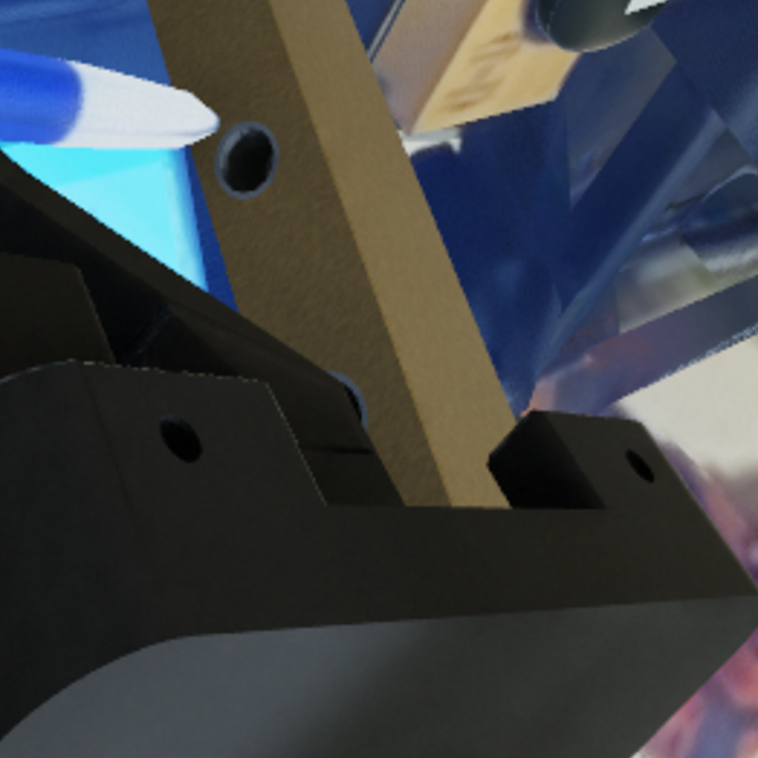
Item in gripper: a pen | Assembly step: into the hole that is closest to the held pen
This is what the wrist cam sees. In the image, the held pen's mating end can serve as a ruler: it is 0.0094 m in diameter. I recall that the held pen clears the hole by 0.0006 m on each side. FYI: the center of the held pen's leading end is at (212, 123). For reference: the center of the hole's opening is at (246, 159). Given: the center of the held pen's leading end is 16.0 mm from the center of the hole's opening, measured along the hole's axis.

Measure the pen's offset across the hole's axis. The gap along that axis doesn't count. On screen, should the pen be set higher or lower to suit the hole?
lower

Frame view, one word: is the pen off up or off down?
up

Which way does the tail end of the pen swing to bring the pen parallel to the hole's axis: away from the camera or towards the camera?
towards

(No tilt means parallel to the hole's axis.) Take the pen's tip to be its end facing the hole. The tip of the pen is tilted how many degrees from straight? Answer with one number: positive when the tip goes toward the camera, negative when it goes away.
+4°

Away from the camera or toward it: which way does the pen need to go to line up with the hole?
away

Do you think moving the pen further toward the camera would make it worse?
Yes

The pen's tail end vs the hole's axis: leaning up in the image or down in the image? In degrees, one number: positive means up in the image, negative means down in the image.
-7

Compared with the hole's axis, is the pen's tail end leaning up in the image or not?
no
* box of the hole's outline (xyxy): [219, 127, 273, 192]
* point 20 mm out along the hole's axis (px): (180, 137)
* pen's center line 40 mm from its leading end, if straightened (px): (55, 66)
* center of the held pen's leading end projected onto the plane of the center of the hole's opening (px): (263, 142)
